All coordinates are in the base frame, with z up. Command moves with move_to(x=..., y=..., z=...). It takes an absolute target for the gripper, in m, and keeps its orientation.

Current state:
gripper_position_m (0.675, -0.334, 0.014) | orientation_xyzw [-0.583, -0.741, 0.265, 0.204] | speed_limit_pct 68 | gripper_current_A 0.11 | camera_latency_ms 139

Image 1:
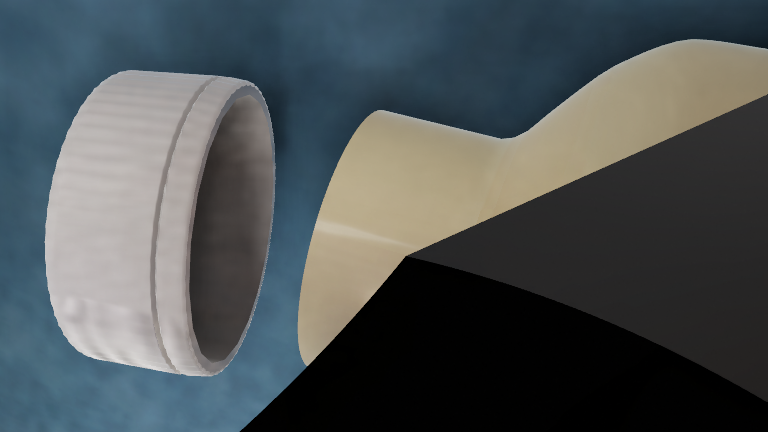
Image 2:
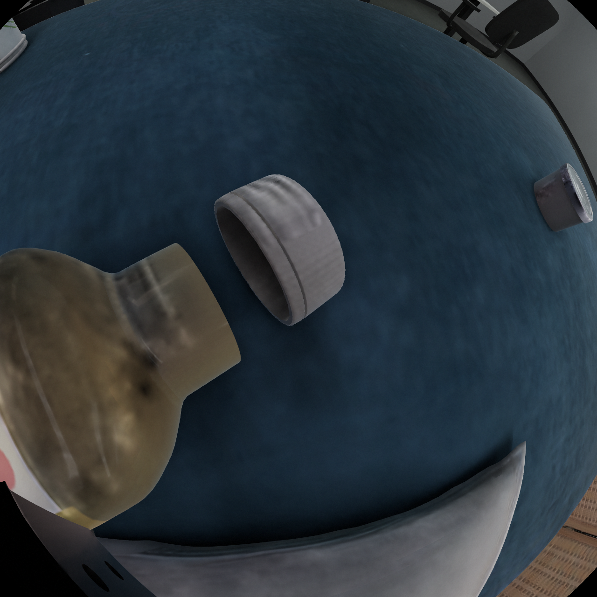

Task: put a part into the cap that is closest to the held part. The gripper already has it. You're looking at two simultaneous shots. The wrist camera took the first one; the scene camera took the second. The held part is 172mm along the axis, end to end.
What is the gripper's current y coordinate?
-0.334 m
